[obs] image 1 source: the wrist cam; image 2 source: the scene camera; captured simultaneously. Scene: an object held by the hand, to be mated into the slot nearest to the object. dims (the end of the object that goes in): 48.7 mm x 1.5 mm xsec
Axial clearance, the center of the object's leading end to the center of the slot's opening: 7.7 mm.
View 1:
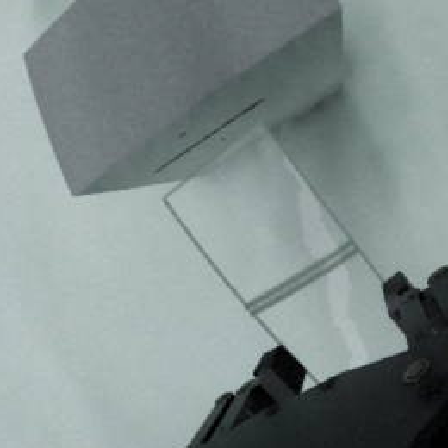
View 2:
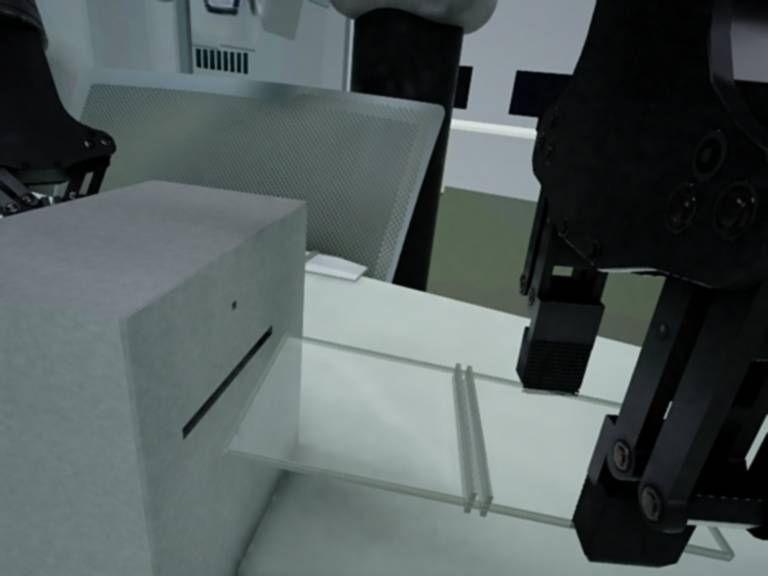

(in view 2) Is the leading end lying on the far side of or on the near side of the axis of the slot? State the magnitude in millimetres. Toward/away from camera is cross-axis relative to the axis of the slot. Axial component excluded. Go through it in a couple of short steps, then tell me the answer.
View 2: leading end at (258, 382), slot at (236, 371)
View 1: leading end at (208, 161), slot at (206, 137)
Let g be the gap along the axis, d the offset away from view 2's camera, and s the offset downward in view 2
s ≈ 1.7 mm
In view 2 it looks 6.0 mm out along the axis: 0.93 g + 0.37 d = 6.0
In view 1 it looks -3.6 mm across the axis (right is positive): 0.95 d - 0.31 s = -3.6
Solving: g = 7.7 mm, d = -3.2 mm
Answer: 3.2 mm to the near side
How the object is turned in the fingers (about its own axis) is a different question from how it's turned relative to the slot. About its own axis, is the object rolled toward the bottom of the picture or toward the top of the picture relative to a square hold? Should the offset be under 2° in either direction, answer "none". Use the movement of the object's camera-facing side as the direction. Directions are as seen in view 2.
none
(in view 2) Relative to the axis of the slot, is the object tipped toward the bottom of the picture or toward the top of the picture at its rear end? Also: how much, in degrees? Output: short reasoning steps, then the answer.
Leading end at (258, 382)
50 mm back along its center line: (451, 423)
If it were straight, that would be at (455, 418)
The difference has a component of 5.5 px toward the bottom of the picture
At about 4.17 px/mm, that's 5.5 / 4.17 = 1.3 mm
Its rear end leans asin(1.3 / 50) = 1° that way, so its leading end points toward the top of the picture
Answer: 1° down
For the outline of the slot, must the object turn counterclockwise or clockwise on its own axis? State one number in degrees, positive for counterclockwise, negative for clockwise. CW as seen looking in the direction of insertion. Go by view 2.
-2
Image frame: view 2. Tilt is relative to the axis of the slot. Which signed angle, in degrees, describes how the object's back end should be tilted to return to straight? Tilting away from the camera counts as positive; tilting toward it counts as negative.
-7°
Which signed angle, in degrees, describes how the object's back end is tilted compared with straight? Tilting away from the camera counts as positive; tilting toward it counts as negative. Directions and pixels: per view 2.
+7°
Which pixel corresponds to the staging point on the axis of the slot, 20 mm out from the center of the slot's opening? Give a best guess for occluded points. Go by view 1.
(234, 186)
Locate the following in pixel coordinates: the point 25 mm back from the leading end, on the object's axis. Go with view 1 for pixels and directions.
(250, 217)
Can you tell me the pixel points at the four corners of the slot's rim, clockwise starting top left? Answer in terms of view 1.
(152, 173), (263, 97), (265, 99), (156, 172)
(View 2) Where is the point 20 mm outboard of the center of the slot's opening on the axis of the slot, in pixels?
(309, 385)
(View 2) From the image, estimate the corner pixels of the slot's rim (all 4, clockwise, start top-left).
(272, 324), (272, 333), (183, 440), (182, 428)
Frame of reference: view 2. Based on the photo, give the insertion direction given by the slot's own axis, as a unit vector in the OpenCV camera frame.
[-0.98, -0.15, 0.11]
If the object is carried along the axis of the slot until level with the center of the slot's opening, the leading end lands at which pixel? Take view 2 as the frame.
(229, 377)
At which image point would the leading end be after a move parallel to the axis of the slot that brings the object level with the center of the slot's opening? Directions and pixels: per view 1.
(197, 142)
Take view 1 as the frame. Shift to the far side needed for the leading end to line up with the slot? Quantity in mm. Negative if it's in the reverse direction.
-0.6
